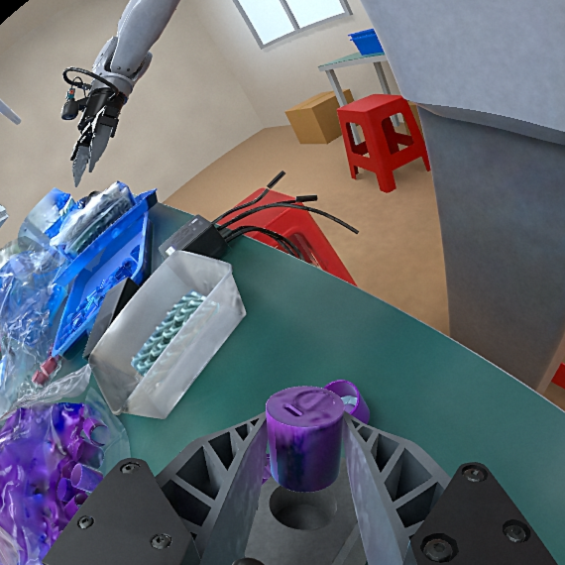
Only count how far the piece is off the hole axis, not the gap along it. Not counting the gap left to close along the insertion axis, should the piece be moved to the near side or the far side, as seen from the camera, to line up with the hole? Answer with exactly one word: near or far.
near
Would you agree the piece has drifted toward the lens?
No
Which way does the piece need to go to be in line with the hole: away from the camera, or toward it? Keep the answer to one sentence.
It needs to go toward the camera.
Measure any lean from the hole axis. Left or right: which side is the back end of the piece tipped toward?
Left
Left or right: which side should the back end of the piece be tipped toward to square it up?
Right
